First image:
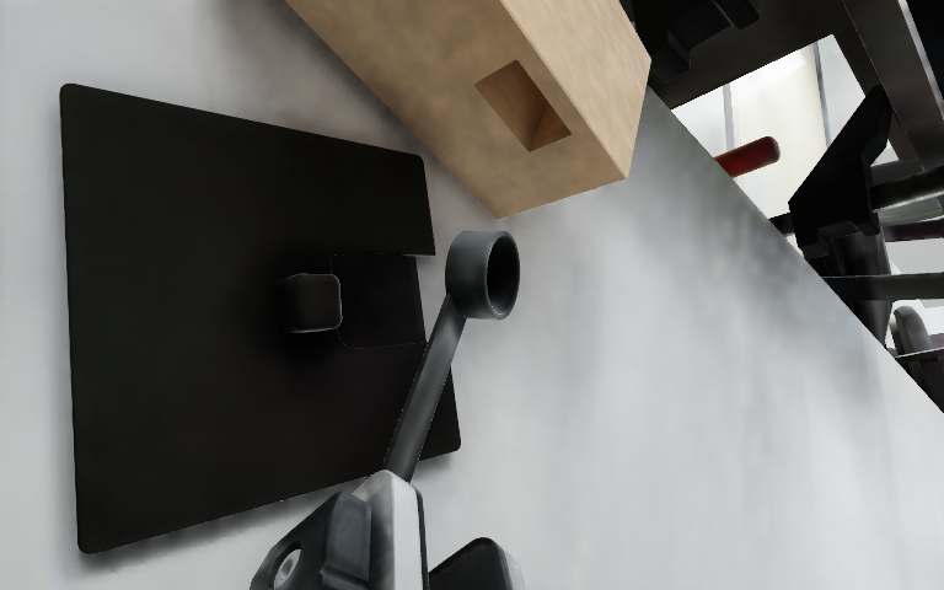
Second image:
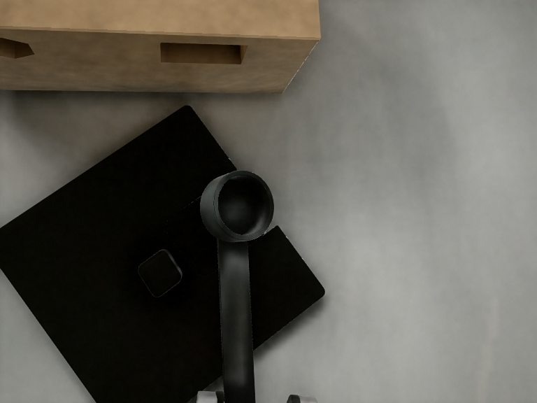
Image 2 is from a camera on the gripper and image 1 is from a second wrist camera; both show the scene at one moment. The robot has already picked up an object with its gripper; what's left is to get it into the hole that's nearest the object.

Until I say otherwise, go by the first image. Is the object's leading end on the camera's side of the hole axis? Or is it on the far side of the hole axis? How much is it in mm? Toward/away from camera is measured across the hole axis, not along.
far side, 7.5 mm
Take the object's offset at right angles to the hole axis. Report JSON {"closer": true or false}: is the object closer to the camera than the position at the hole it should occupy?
{"closer": false}
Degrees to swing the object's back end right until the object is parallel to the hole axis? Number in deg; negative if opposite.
0
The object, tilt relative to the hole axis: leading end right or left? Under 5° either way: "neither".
neither
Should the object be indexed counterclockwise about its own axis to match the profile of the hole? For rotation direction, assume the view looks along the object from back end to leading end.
yes
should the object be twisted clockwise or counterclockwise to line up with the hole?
counterclockwise
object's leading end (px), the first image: (496, 239)
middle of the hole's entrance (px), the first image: (523, 109)
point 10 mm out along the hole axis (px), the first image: (512, 138)
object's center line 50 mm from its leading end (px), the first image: (420, 465)
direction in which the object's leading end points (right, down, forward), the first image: [0.28, -0.83, 0.47]
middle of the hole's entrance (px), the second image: (203, 54)
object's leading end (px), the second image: (235, 172)
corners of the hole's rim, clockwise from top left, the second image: (160, 42), (248, 45), (241, 64), (160, 62)
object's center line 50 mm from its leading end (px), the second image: (246, 359)
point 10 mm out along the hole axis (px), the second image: (204, 89)
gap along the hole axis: 32.2 mm
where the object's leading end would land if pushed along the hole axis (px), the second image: (230, 59)
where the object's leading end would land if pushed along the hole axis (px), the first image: (530, 138)
